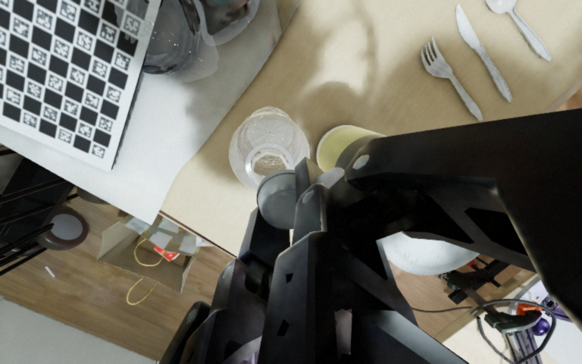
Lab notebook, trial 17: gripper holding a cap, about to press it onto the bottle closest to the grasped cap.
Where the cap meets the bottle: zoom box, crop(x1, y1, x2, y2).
crop(220, 140, 340, 260)
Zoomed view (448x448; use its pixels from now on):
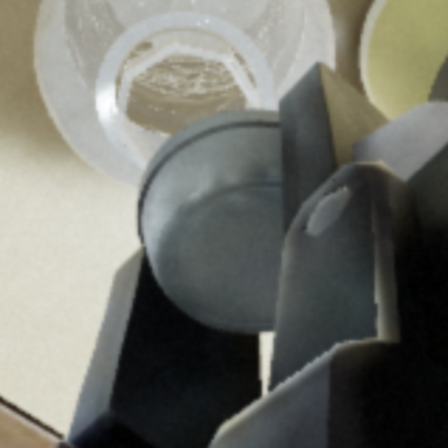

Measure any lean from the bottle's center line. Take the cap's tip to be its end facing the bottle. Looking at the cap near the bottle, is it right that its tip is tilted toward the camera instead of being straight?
Yes

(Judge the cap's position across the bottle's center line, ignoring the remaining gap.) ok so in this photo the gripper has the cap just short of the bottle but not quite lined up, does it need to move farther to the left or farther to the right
farther to the left

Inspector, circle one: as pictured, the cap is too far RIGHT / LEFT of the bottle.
Right

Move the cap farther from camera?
No

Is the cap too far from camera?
Yes
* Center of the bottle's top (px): [186, 115]
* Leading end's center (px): [249, 206]
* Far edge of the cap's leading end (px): [254, 293]
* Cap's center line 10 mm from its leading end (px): [256, 251]
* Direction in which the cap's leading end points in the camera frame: [-0.11, -0.51, 0.85]
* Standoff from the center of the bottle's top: 30.9 mm
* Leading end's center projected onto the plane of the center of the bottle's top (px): [236, 134]
